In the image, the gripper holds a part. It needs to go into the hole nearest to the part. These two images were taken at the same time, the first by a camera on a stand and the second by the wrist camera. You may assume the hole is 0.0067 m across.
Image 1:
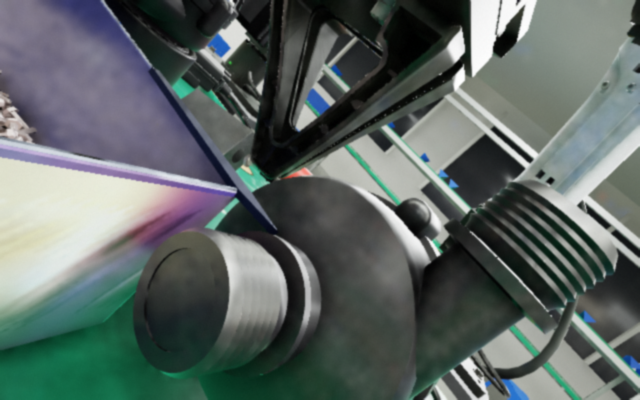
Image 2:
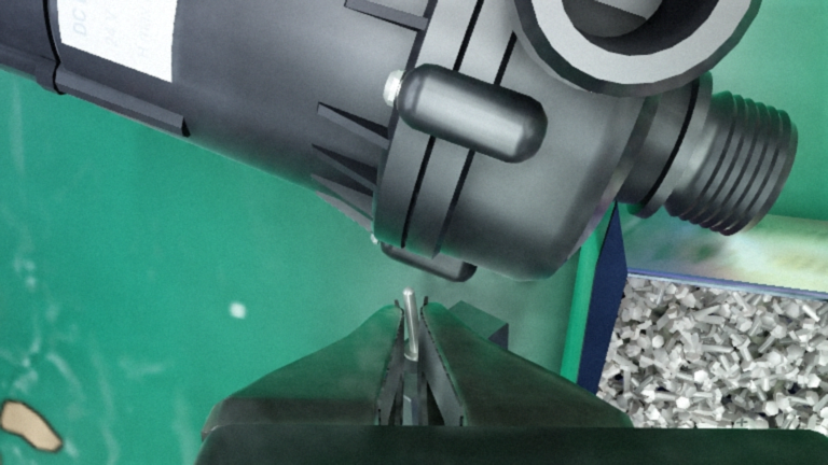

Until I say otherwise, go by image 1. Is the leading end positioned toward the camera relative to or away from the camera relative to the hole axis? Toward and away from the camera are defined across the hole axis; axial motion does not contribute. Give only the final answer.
Toward
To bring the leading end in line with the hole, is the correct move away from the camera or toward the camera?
Away
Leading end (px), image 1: (245, 158)
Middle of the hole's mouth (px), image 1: (238, 155)
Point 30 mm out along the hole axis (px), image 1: (293, 200)
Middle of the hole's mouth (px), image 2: (416, 363)
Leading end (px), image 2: (417, 355)
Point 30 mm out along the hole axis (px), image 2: (409, 256)
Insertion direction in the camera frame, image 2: [0.05, 0.86, 0.51]
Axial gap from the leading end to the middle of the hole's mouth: 3.8 mm
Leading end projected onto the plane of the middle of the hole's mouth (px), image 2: (418, 368)
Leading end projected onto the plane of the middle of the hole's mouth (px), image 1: (239, 152)
